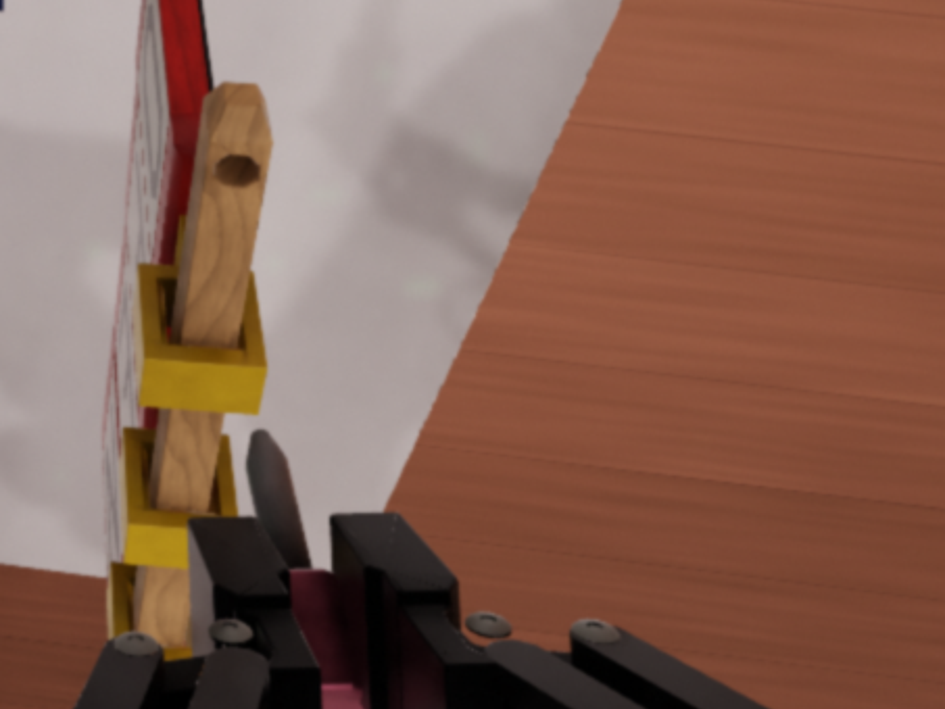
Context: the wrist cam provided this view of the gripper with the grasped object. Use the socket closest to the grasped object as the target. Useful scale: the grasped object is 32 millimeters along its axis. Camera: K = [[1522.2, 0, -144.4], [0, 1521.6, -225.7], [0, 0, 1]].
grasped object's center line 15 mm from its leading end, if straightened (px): (274, 544)
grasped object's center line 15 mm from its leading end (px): (286, 553)
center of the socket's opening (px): (236, 171)
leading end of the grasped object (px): (259, 431)

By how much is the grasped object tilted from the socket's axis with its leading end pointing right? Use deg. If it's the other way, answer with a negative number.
-5

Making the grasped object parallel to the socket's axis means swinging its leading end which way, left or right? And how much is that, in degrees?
5 degrees right
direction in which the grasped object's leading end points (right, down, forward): [-0.02, -0.66, 0.75]

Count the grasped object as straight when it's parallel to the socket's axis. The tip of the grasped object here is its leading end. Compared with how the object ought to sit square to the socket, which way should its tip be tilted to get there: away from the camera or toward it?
Away from the camera

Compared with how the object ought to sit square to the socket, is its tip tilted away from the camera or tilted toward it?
Toward it
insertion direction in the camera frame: [0.10, -0.54, 0.83]
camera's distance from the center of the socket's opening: 23.4 cm
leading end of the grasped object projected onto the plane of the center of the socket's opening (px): (229, 215)

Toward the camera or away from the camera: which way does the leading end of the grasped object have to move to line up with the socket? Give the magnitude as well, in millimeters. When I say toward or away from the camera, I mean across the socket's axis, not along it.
9.3 mm toward

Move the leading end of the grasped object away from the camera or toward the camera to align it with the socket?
toward
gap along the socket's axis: 35.3 mm
